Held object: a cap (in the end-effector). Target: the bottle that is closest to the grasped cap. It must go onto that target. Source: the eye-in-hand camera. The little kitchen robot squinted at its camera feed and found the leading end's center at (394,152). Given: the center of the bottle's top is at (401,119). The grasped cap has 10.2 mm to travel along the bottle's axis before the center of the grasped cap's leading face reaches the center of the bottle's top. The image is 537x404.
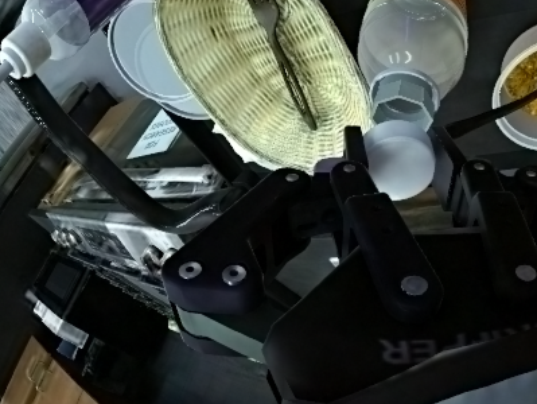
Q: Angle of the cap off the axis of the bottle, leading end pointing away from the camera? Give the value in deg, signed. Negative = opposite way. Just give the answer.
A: 16

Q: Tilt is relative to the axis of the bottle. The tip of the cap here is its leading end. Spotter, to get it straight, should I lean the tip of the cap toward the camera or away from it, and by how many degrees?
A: Toward the camera, 16°

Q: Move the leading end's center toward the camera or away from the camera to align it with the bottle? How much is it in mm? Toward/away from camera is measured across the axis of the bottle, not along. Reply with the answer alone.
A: toward, 11 mm

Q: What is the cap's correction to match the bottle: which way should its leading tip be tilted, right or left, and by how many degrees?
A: Right, 11 degrees

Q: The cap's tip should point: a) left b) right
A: b

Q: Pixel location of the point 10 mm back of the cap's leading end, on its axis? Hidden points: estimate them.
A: (396,166)

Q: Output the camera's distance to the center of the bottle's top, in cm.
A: 17.0 cm

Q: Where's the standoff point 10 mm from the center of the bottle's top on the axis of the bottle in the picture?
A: (398,136)

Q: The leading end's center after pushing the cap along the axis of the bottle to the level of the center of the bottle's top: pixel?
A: (397,135)

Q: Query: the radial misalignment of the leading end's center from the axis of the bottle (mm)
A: 11 mm
